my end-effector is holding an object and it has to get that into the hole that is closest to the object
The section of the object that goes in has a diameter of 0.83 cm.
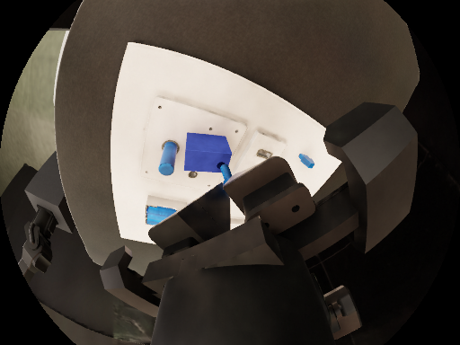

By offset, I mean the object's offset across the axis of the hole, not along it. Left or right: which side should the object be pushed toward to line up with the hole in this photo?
left
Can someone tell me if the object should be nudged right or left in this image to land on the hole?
It should be nudged left.
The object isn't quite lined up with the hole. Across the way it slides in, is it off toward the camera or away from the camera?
toward
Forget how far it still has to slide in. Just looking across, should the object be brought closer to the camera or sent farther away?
farther away
